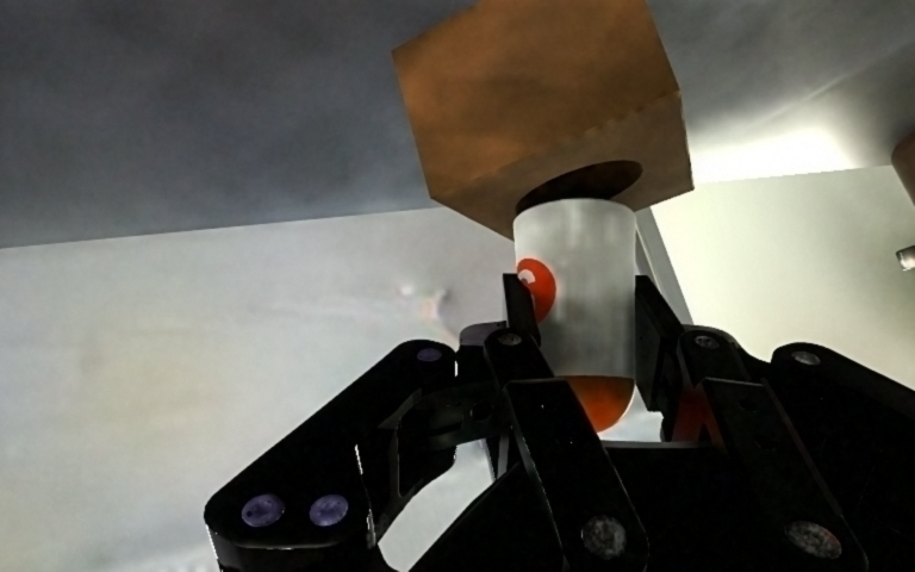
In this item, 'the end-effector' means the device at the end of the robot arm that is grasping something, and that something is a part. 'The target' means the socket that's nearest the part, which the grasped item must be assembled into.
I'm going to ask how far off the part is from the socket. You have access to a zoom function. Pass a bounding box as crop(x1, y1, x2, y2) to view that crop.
crop(390, 110, 780, 500)
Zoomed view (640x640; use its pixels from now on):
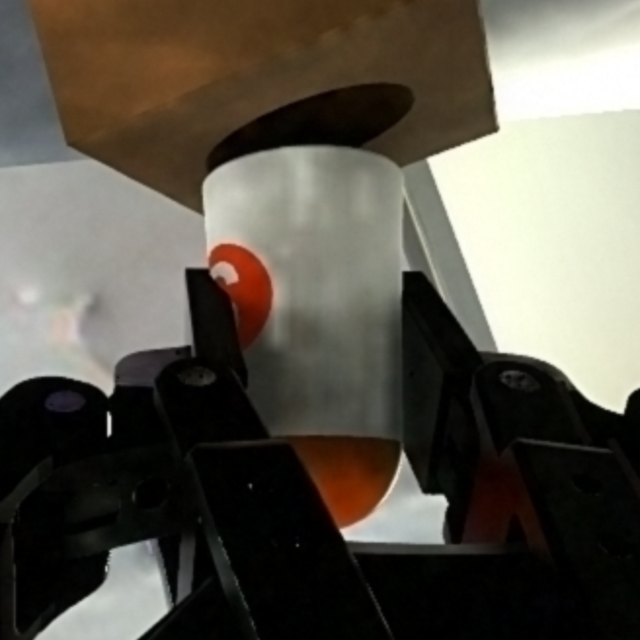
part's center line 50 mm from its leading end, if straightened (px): (390, 458)
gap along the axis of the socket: 4.9 mm
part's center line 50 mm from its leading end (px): (311, 468)
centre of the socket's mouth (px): (308, 135)
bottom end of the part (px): (300, 182)
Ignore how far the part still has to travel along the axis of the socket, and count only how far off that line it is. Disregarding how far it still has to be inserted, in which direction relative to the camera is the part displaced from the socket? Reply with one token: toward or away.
away
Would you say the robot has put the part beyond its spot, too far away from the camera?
Yes
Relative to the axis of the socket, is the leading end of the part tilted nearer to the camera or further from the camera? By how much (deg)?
further, 6°
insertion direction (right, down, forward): [-0.25, -0.94, 0.22]
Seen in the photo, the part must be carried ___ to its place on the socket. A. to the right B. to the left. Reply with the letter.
A
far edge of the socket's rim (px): (316, 164)
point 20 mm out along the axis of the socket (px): (344, 246)
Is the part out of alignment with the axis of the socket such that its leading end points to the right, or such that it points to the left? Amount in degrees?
right, 14°
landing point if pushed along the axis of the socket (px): (292, 156)
